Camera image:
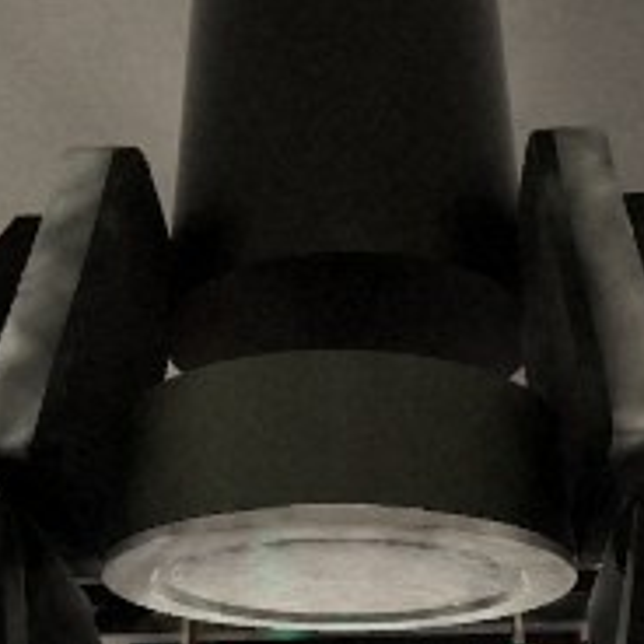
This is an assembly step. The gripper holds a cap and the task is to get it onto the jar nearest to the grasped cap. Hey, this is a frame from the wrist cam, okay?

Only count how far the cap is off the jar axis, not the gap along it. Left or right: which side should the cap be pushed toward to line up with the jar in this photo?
right

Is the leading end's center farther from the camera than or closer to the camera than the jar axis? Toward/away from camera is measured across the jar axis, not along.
Closer

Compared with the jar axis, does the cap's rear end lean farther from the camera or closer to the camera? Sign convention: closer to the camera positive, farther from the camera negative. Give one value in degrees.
1

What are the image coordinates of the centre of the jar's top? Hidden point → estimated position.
[349, 351]

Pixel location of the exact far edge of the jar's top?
[349, 420]

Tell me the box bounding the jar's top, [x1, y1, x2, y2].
[162, 250, 536, 420]

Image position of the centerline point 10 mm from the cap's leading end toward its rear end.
[339, 557]

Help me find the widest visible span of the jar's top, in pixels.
373 px

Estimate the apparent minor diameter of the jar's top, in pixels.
170 px

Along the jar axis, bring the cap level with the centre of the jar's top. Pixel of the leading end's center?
[338, 309]
